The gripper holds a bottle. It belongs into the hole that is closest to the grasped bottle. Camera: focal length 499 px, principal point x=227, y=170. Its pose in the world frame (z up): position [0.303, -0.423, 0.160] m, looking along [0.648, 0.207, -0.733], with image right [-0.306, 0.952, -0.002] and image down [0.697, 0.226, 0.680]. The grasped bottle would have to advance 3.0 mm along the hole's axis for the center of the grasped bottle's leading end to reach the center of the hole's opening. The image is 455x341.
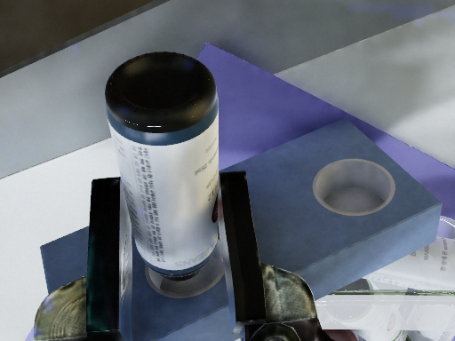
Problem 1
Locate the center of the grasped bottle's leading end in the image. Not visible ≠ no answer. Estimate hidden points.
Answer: x=179, y=258

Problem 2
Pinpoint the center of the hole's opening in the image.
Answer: x=186, y=260

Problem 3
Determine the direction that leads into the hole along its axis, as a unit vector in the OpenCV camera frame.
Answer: [0.17, 0.72, 0.67]

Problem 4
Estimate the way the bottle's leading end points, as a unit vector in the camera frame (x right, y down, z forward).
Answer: [-0.02, 0.65, 0.76]

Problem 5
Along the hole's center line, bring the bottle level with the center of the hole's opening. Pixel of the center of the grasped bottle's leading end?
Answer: x=181, y=264

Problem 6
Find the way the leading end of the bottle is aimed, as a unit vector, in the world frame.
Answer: [0.95, 0.29, -0.11]

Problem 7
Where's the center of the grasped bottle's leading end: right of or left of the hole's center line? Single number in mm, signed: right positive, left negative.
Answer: -1.9

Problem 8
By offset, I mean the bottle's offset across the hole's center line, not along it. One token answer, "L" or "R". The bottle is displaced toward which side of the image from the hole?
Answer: L

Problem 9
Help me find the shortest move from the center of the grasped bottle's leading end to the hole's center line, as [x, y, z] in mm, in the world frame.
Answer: [-0.7, 1.4, -1.1]

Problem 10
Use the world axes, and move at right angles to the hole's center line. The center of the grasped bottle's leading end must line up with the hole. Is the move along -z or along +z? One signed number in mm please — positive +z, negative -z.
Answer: -1.1

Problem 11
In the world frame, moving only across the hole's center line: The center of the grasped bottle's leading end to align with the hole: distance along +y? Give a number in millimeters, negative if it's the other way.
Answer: 1.4

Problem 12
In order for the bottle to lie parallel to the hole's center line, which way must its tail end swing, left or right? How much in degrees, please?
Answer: 8° left

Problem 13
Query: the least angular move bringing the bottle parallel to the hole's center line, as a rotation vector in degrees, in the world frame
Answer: [3, -6, 11]

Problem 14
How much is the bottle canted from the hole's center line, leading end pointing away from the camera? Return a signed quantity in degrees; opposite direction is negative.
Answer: 10

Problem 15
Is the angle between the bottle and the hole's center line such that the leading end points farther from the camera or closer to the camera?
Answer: Farther
